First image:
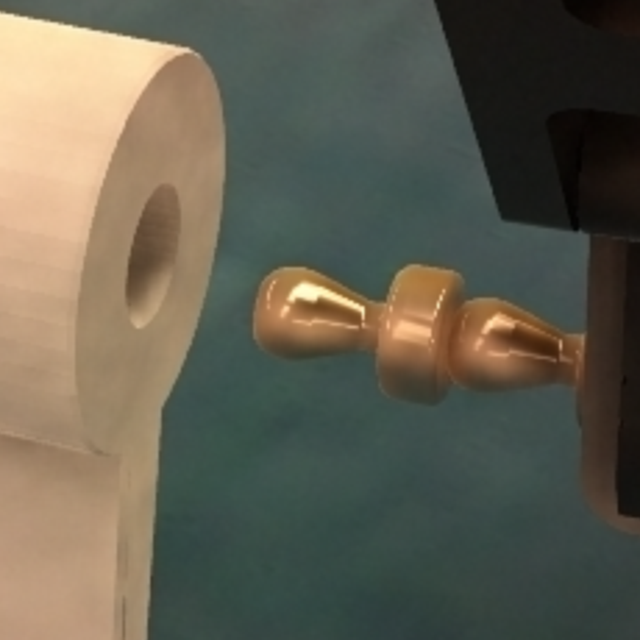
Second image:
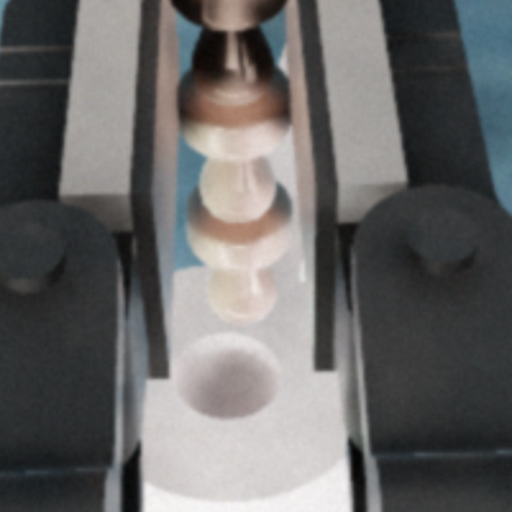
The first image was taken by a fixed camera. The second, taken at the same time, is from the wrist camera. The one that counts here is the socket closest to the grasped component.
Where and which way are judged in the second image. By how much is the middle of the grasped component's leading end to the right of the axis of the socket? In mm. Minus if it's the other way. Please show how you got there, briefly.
Leading end at (242, 305), socket at (227, 375)
Gap along the axis ≈ 9.8 mm
Pushed straight in, it lands at (240, 361)
Its miss has a component of 12.4 px to the right
Scale that way ≈ 8.86 px/mm
Offset = 12.4 / 8.86 = 1.4 mm
Answer: 1.4

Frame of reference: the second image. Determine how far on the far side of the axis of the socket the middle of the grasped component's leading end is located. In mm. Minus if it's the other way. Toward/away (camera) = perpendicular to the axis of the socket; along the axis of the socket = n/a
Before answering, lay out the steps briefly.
The second image: leading end at (242, 305), socket at (227, 375)
The first image: leading end at (260, 308), socket at (153, 254)
Let g be the gap along the axis, d the offset away from the second image's camera, and s the offset to the right in the second image
s ≈ 1.4 mm
In the second image it looks 7.6 mm out along the axis: 0.61 g + 0.79 d - 0.01 s = 7.6
In the first image it looks 9.4 mm out along the axis: 0.95 g + 0.19 d - 0.25 s = 9.4
Solving: g = 9.9 mm, d = 2.0 mm
Answer: 2.0

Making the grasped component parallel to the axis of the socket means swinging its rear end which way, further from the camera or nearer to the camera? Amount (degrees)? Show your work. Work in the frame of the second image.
Leading end at (242, 305)
30 mm back along its center line: (234, 103)
If it were straight, that would be at (251, 100)
The difference has a component of 3.1 px nearer to the camera
At about 7.05 px/mm, that's 3.1 / 7.05 = 0.4 mm
Its rear end leans asin(0.4 / 30) = 1° that way, so its leading end points further from the camera
Answer: Further, 1°

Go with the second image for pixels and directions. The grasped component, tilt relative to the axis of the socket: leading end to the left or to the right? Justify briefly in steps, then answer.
Leading end at (242, 305)
30 mm back along its center line: (234, 103)
If it were straight, that would be at (251, 100)
The difference has a component of 17.1 px to the left
At about 10.51 px/mm, that's 17.1 / 10.51 = 1.6 mm
Its rear end leans asin(1.6 / 30) = 3° that way, so its leading end points to the right
Answer: Right
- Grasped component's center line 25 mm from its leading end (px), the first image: (562, 359)
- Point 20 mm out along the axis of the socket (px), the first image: (385, 304)
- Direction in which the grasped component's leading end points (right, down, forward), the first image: [-0.95, -0.17, 0.26]
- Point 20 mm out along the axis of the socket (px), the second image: (231, 255)
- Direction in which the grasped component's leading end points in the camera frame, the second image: [0.00, 0.70, 0.71]
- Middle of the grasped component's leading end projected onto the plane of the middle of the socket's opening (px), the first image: (147, 284)

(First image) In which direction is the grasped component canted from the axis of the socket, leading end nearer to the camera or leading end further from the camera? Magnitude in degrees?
Nearer, 2°
